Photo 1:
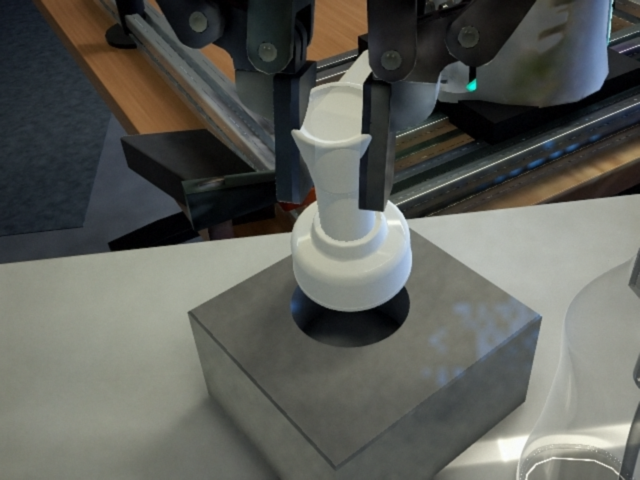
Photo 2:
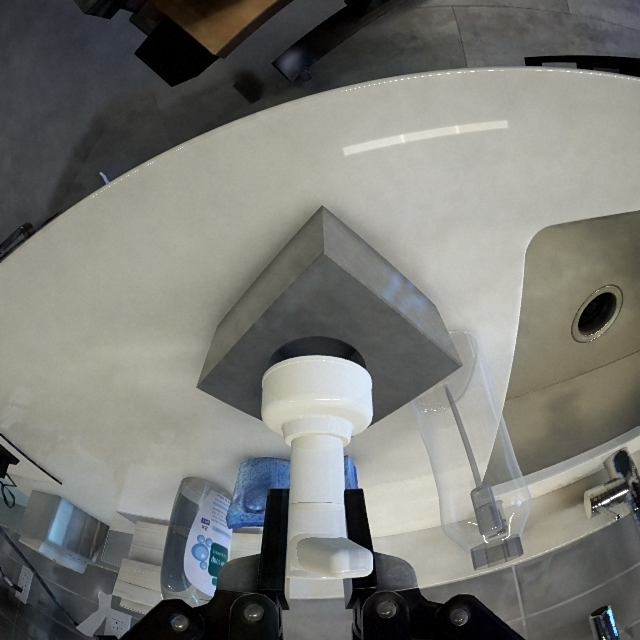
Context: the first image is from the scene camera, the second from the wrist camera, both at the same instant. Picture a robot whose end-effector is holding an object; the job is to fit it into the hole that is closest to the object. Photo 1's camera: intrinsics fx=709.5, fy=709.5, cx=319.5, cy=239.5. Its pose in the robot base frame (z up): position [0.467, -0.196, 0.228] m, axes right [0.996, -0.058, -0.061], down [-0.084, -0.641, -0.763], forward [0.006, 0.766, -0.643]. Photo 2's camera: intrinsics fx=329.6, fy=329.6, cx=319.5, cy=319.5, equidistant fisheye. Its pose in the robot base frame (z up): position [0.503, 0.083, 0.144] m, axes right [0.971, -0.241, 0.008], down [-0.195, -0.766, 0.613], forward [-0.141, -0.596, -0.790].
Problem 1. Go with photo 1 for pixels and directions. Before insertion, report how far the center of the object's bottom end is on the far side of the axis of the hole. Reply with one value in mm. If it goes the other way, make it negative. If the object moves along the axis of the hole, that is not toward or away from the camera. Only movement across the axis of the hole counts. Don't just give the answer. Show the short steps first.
Photo 1: leading end at (352, 261), hole at (349, 302)
Photo 2: leading end at (316, 385), hole at (316, 373)
Let g be the gap along the axis, d the offset away from photo 1's camera, and s the offset to the right in photo 1
s ≈ 1.5 mm
In photo 1 it looks 14.3 mm out along the axis: 0.7 g + 0.71 d = 14.3
In photo 2 it looks 4.3 mm out along the axis: 0.73 g - 0.67 d - 0.13 s = 4.3
Solving: g = 12.9 mm, d = 7.4 mm
So: 7.4
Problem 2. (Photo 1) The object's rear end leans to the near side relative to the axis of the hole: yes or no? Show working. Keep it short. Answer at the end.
Leading end at (352, 261)
50 mm back along its center line: (340, 163)
If it were straight, that would be at (347, 140)
The difference has a component of 19.1 px to the near side
At about 1.82 px/mm, that's 19.1 / 1.82 = 10.5 mm
Its rear end leans asin(10.5 / 50) = 12° that way, so its leading end points to the far side
So: Yes
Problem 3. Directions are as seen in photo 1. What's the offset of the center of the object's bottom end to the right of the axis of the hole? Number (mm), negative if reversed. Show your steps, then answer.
Leading end at (352, 261), hole at (349, 302)
Gap along the axis ≈ 12.9 mm
Pushed straight in, it lands at (353, 287)
Its miss has a component of 4.2 px right
Scale that way ≈ 2.77 px/mm
Offset = 4.2 / 2.77 = 1.5 mm
So: 1.5
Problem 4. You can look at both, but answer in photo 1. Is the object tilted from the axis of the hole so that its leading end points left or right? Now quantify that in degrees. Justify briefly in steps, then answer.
Leading end at (352, 261)
50 mm back along its center line: (340, 163)
If it were straight, that would be at (347, 140)
The difference has a component of 8.1 px left
At about 3.31 px/mm, that's 8.1 / 3.31 = 2.4 mm
Its rear end leans asin(2.4 / 50) = 3° that way, so its leading end points right
So: Right, 3°
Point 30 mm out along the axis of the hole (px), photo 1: (346, 237)
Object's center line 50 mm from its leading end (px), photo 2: (316, 517)
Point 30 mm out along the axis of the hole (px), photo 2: (316, 433)
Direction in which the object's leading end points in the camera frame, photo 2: [0.00, -0.77, 0.64]
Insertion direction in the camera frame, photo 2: [-0.01, -0.61, 0.79]
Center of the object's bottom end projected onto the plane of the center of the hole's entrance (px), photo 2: (316, 361)
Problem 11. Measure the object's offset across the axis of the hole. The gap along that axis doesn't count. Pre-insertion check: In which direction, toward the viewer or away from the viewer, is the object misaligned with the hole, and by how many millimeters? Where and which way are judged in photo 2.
Toward the viewer, 7.6 mm
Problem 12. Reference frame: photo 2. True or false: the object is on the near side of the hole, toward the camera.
True
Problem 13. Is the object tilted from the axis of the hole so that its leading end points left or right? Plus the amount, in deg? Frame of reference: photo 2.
Right, 1°
